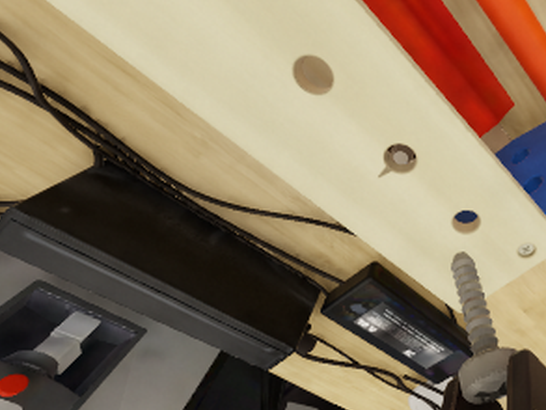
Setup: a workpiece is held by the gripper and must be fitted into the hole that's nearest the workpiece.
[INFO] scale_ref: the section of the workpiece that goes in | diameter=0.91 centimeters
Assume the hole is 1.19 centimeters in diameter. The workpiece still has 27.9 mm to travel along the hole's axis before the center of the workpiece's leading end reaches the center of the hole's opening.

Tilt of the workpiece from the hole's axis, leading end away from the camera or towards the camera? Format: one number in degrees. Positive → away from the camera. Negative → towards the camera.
-14
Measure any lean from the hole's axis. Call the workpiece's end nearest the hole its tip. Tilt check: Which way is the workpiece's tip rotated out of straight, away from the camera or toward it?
The tip is rotated 14° toward the camera.
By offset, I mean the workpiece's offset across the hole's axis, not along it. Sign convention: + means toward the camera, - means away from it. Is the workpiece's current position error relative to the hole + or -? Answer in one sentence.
The error is +.
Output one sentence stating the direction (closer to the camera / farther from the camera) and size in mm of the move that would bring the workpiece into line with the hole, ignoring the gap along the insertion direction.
Move it 3.2 mm farther from the camera.
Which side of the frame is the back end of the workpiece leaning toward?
Right
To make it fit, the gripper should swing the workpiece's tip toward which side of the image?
Right
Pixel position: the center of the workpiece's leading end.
(460, 256)
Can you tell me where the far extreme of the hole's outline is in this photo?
(466, 233)
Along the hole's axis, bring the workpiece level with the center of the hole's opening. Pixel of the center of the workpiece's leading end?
(459, 216)
